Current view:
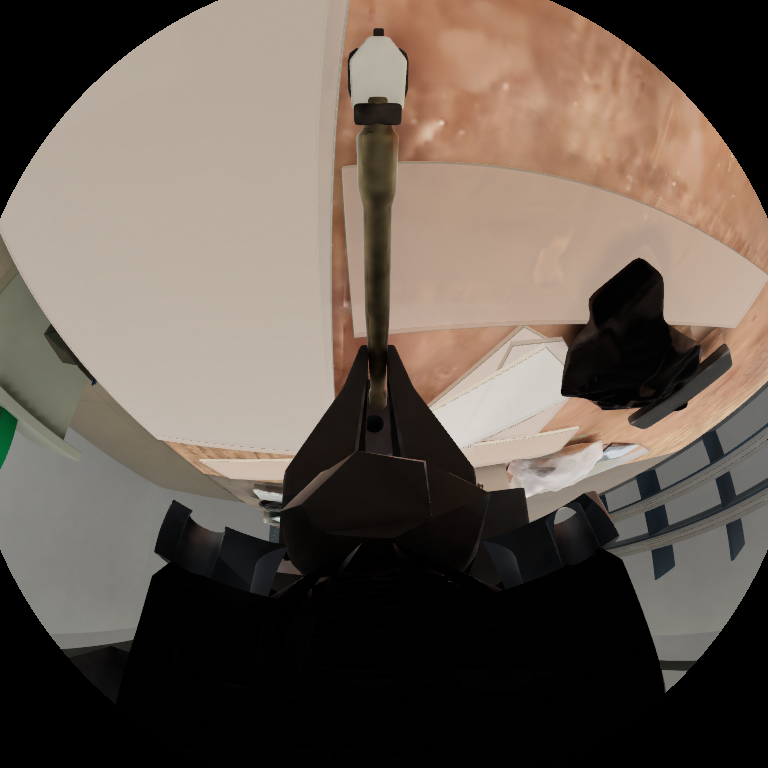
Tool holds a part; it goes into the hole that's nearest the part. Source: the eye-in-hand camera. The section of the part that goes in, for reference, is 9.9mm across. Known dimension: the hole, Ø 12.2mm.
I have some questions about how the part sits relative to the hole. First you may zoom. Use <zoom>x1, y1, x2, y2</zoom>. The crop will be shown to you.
<zoom>310, 370, 420, 480</zoom>
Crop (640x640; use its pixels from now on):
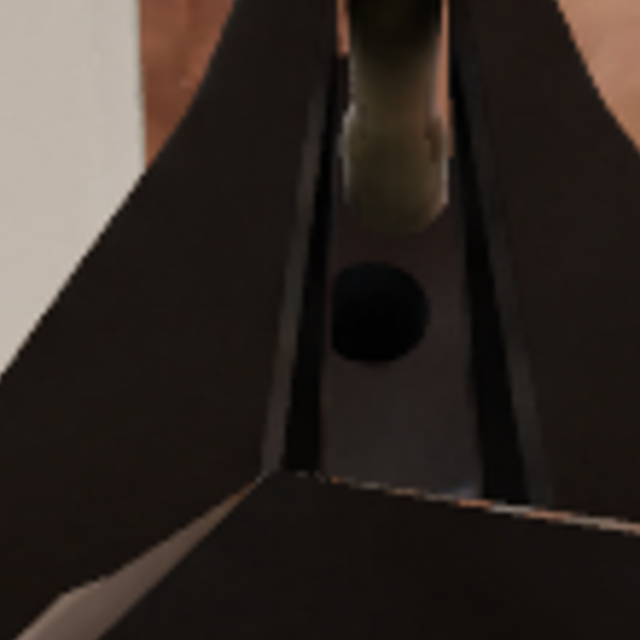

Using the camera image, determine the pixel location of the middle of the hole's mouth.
(372, 312)

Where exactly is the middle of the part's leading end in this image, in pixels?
(395, 196)

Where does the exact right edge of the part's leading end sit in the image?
(446, 196)

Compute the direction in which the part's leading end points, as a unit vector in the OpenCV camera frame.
[-0.01, 0.62, 0.78]

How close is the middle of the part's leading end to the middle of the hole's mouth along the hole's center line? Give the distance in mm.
20.0 mm

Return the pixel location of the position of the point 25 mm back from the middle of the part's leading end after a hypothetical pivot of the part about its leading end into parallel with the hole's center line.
(398, 45)

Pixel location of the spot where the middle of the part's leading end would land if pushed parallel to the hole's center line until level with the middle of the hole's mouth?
(393, 291)

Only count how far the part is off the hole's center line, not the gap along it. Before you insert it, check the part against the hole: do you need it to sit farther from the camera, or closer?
Closer

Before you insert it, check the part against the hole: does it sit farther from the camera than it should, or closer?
Farther

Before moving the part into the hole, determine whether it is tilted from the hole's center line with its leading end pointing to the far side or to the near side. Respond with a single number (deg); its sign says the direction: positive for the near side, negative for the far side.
4

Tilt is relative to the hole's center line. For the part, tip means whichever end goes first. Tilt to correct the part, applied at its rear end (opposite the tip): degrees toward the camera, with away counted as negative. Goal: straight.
4°
